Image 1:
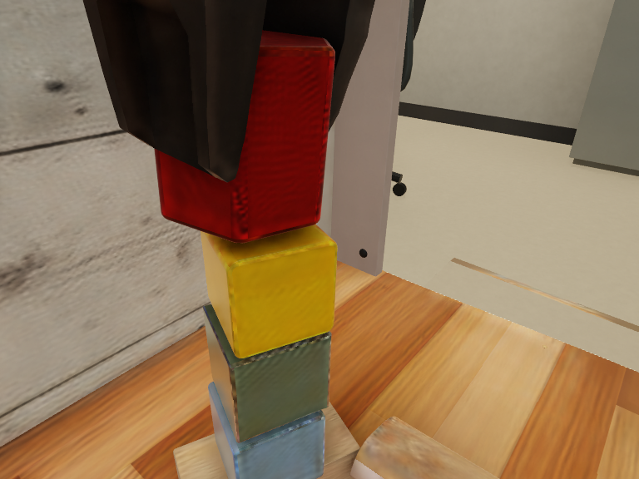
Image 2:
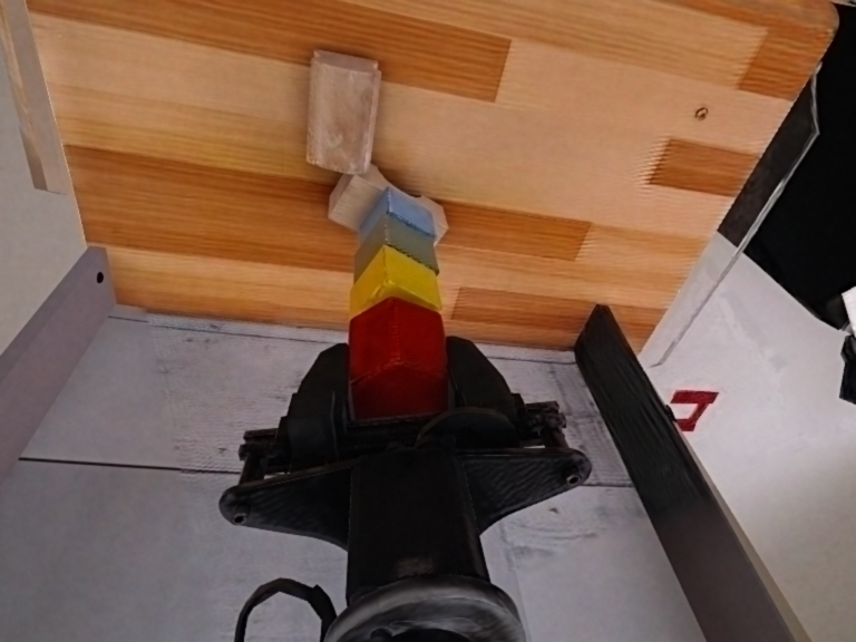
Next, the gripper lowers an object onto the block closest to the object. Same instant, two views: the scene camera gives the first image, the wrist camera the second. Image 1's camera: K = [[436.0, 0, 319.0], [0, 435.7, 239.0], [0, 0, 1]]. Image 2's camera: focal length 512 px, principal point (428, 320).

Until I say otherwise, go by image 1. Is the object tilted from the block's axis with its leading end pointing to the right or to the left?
Left
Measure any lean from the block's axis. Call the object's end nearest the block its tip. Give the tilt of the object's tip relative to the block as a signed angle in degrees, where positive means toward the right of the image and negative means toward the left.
-3°
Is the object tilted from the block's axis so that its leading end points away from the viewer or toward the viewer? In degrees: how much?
2° away
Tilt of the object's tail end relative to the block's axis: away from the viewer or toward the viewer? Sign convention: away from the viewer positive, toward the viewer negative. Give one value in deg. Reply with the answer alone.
-2
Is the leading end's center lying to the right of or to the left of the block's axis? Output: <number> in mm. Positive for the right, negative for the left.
-5
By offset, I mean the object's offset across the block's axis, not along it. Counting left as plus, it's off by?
5 mm
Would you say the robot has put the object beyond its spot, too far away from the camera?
Yes
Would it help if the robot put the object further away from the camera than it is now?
No
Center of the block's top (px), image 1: (265, 226)
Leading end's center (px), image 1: (245, 205)
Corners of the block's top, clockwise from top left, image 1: (199, 214), (292, 198), (338, 240), (228, 264)
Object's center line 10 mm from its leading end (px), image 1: (245, 169)
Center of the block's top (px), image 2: (395, 319)
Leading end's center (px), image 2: (397, 337)
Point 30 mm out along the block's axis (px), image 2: (399, 369)
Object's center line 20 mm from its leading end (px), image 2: (399, 368)
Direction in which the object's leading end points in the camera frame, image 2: [-0.09, -0.57, 0.82]
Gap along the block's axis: 5 mm
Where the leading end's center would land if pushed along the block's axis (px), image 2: (396, 330)
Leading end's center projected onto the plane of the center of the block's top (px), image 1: (246, 221)
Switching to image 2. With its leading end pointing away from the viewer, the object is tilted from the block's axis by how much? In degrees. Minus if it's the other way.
4
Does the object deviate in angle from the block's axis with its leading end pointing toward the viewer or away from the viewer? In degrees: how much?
4° away
